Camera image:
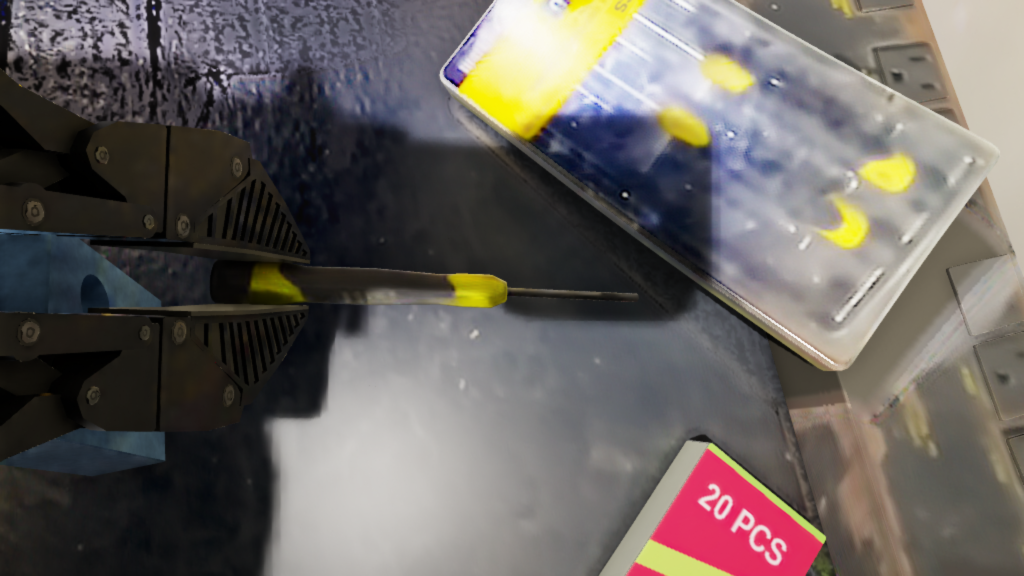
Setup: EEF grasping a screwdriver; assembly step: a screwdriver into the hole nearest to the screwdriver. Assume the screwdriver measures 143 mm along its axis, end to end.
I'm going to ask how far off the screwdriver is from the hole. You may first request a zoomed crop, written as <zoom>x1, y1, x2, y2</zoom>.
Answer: <zoom>30, 80, 420, 470</zoom>
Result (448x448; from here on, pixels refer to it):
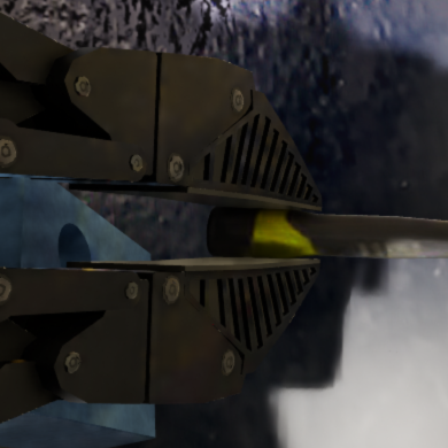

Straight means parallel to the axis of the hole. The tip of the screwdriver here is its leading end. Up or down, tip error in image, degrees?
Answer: Up 12.0°

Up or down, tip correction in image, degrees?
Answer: Down 12.0°

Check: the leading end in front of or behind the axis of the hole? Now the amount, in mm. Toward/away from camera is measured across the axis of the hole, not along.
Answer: 0.1 mm in front

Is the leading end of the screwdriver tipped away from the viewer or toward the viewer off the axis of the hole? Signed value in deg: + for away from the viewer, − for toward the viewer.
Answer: +1.0
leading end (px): x=213, y=231
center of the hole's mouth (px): x=74, y=254
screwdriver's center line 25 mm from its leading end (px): x=306, y=234
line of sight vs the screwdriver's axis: 73.3°
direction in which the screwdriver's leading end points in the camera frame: [-0.99, -0.04, -0.16]
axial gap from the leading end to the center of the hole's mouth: 36.4 mm
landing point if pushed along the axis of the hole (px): x=74, y=253
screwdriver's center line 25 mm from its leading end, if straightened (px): x=305, y=216
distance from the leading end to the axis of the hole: 0.5 mm
